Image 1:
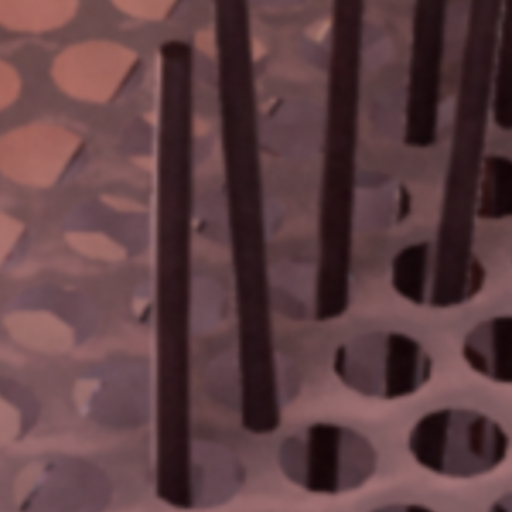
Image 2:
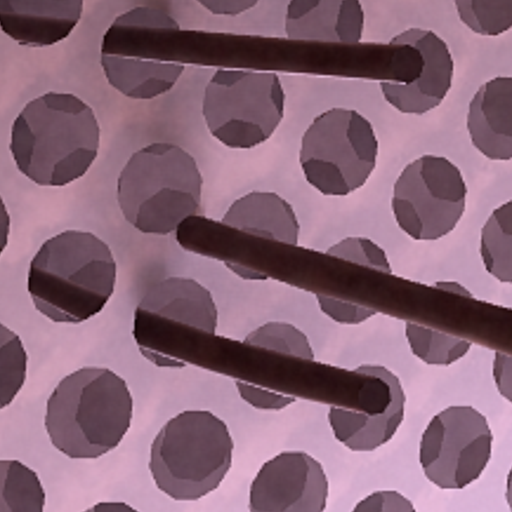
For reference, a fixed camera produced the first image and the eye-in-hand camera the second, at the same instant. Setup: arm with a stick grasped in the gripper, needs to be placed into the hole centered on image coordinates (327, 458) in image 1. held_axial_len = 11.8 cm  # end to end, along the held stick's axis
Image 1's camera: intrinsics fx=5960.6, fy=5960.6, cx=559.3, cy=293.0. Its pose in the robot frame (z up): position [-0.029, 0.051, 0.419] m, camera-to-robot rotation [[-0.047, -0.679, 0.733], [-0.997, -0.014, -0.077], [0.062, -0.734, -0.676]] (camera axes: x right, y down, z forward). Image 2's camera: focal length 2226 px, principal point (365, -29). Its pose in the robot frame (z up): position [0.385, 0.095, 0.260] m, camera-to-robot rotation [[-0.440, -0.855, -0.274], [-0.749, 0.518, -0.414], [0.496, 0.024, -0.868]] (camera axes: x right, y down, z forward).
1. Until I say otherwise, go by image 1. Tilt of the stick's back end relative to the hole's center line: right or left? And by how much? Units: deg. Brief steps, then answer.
Leading end at (261, 420)
30 mm back along its center line: (239, 120)
If it were straight, that would be at (272, 142)
The difference has a component of 33.7 px left
At about 12.89 px/mm, that's 33.7 / 12.89 = 2.6 mm
Its back end leans asin(2.6 / 30) = 5° that way, so its leading end points right
Answer: Left, 5°

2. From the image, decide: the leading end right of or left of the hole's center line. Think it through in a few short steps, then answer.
Leading end at (261, 420), hole at (327, 458)
Gap along the axis ≈ 0.3 mm
Pushed straight in, it lands at (261, 423)
Its miss has a component of 67.6 px left
Scale that way ≈ 12.39 px/mm
Offset = 67.6 / 12.39 = 5.5 mm
Answer: Left

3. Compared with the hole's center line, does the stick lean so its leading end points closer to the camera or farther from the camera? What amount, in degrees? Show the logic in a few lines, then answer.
If it were straight, the stick would be seen about 46° from end-on
It's seen about 51° from end-on
Its back end leans 51 - 46 = 5° farther from the camera, so its leading end points closer to the camera
Answer: Closer, 5°

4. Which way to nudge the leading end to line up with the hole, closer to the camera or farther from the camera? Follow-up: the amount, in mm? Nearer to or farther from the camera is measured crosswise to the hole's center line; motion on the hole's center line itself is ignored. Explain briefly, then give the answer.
Image 1: leading end at (261, 420), hole at (327, 458)
Image 2: leading end at (193, 233), hole at (258, 235)
Let g be the gap along the axis, d the offset away from image 1's camera, and s the offset to the right in image 1
s ≈ -5.5 mm
In image 1 it looks 2.8 mm out along the axis: 0.72 g + 0.7 d + 0.01 s = 2.8
In image 2 it looks -5.6 mm out along the axis: 0.47 g - 0.63 d + 0.62 s = -5.6
Solving: g = 0.3 mm, d = 3.7 mm
Answer: Closer, 3.7 mm
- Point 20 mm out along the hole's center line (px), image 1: (336, 276)
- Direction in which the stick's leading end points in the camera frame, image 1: [0.03, 0.79, 0.61]
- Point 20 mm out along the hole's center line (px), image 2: (370, 267)
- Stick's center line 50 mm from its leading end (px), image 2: (431, 305)
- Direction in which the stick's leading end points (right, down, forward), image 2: [-0.39, 0.01, 0.92]
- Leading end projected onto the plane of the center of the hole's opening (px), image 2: (191, 232)
